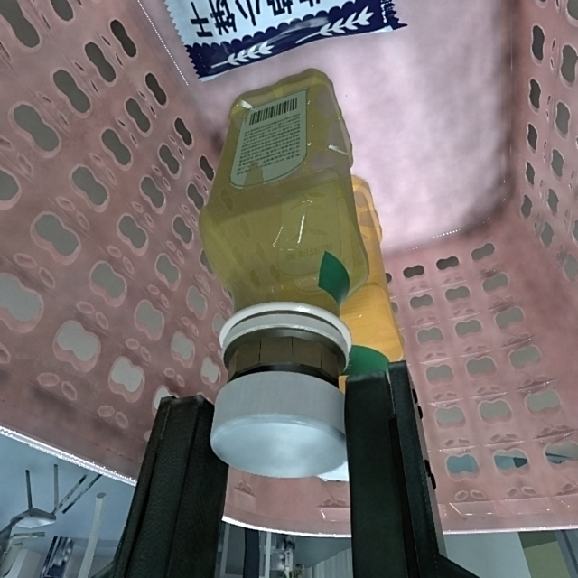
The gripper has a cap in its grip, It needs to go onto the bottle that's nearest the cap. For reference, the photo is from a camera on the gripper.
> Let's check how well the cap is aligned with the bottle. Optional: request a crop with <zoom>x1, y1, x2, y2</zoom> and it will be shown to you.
<zoom>150, 260, 390, 500</zoom>
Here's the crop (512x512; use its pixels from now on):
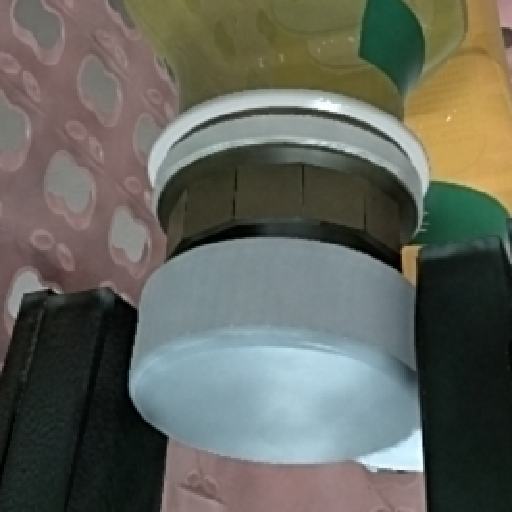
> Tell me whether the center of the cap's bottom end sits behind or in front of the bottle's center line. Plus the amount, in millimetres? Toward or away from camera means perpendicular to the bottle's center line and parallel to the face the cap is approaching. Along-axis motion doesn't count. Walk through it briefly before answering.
Leading end at [284, 316], bottle at [285, 277]
Gap along the axis ≈ 4.9 mm
Pushed straight on, it lands at [285, 282]
Its miss has a component of 5.4 px away from the viewer
Scale that way ≈ 3.24 px/mm
Offset = 5.4 / 3.24 = 1.7 mm
Answer: 1.7 mm behind
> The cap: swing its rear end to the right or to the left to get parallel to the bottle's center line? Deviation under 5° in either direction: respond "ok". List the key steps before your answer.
Leading end at [284, 316]
10 mm back along its center line: [279, 388]
If it were straight, that would be at [281, 391]
The difference has a component of 2.3 px to the left
At about 7.83 px/mm, that's 2.3 / 7.83 = 0.3 mm
Its rear end leans asin(0.3 / 10) = 2° that way, so its leading end points to the right
Answer: ok
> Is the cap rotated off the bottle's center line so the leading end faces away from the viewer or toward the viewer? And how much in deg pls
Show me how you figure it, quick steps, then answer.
Leading end at [284, 316]
10 mm back along its center line: [279, 388]
If it were straight, that would be at [281, 391]
The difference has a component of 2.2 px toward the viewer
At about 2.74 px/mm, that's 2.2 / 2.74 = 0.8 mm
Its rear end leans asin(0.8 / 10) = 5° that way, so its leading end points away from the viewer
Answer: 5° away
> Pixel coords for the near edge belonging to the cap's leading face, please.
[287, 235]
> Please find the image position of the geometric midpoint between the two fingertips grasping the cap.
[286, 279]
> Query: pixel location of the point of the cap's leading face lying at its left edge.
[141, 307]
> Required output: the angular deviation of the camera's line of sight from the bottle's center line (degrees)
64
